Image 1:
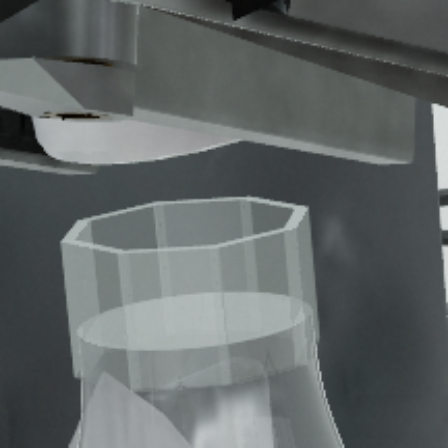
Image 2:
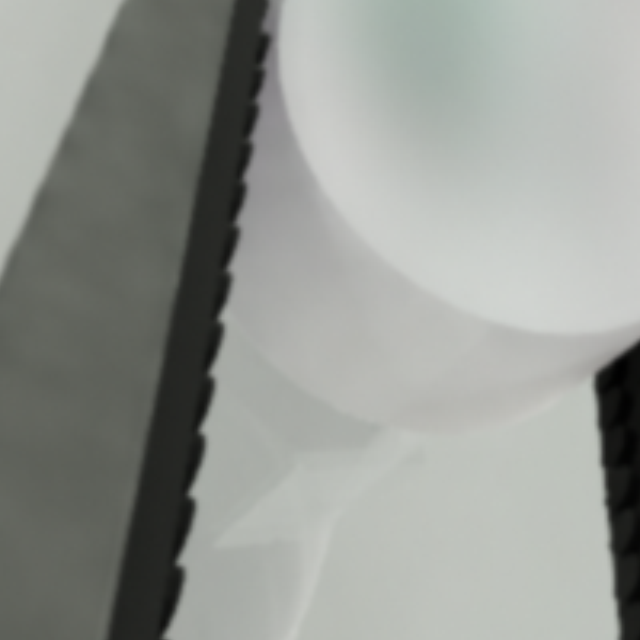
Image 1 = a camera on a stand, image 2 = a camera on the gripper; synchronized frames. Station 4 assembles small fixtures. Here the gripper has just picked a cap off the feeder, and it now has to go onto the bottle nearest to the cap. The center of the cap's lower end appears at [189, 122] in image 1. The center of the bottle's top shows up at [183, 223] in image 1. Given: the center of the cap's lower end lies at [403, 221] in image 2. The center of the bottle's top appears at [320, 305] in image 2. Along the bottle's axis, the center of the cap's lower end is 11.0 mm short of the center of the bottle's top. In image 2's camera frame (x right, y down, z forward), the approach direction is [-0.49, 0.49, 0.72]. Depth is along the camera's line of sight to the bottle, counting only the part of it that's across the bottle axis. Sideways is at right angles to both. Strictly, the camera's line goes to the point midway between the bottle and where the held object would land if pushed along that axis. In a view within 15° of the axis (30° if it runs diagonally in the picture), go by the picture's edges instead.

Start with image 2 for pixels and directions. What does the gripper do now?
Tilt the cap's top 7.8° further from the camera, pivoting on its bottom. Move the cap 2 mm nearer to the camera. Then guide it straight on.
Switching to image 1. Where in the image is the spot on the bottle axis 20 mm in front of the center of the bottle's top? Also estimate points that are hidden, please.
[168, 43]
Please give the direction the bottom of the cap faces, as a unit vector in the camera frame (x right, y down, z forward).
[0.21, 0.94, 0.28]
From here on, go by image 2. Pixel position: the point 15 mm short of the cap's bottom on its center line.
[496, 121]
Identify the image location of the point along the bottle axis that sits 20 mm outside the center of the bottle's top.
[455, 169]
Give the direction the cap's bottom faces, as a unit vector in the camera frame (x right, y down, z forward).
[-0.41, 0.42, 0.81]
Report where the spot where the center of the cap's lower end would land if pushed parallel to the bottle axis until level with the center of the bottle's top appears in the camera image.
[332, 292]
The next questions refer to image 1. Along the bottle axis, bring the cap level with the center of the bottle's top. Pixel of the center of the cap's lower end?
[197, 220]
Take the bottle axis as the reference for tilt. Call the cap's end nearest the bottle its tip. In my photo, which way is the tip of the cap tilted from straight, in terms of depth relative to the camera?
Away from the camera
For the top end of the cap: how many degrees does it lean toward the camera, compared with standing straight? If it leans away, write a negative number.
+2.7°
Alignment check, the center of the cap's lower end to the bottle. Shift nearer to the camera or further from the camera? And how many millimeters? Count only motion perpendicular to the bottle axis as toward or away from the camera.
nearer, 1 mm
